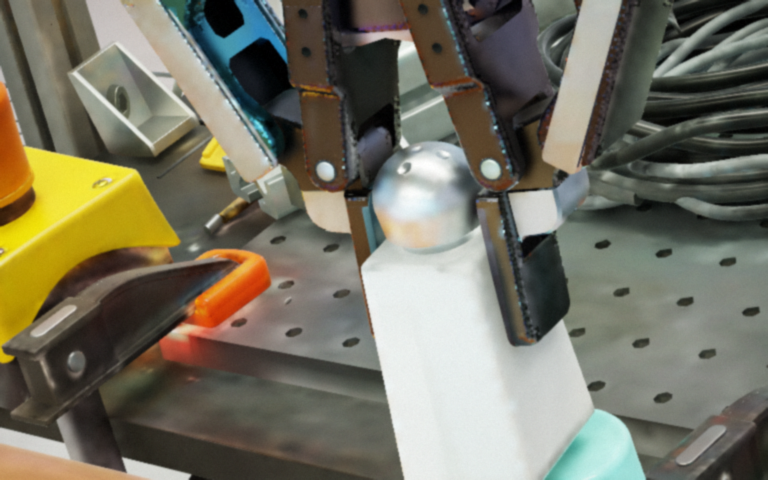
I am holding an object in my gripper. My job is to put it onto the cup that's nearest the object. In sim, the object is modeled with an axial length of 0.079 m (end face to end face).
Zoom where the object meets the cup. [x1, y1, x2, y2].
[280, 30, 730, 480]
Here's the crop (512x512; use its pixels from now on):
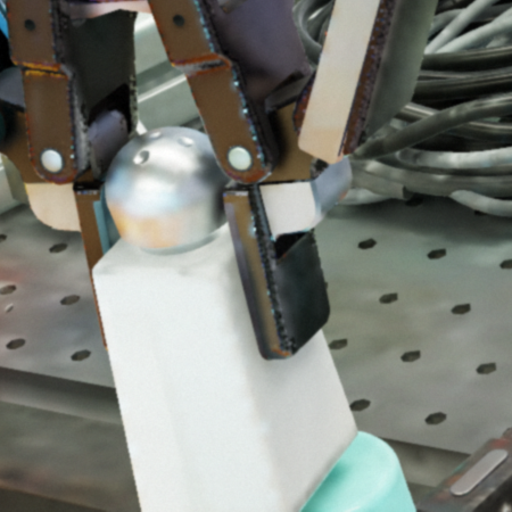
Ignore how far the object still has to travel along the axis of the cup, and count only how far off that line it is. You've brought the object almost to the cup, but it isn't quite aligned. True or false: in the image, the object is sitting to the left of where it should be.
True
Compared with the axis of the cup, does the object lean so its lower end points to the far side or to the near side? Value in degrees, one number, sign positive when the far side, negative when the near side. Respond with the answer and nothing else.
-1
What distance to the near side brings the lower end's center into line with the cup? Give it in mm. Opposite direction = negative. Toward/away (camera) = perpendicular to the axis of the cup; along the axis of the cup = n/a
-2.8
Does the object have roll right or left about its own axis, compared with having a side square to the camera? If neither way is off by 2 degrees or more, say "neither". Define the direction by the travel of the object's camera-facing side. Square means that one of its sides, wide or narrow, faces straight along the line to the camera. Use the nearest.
Left
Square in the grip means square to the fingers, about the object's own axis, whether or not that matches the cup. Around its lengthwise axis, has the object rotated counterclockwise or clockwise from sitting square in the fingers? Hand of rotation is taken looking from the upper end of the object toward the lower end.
Clockwise
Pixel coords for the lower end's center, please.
(251, 476)
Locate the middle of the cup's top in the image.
(306, 476)
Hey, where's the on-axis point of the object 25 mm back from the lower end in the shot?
(222, 372)
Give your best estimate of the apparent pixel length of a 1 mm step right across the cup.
4.9
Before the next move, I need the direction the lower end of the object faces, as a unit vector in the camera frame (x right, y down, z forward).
[0.25, 0.87, 0.43]
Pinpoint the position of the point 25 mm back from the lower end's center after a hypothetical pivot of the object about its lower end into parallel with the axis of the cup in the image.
(222, 373)
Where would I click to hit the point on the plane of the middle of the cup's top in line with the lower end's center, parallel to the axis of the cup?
(257, 496)
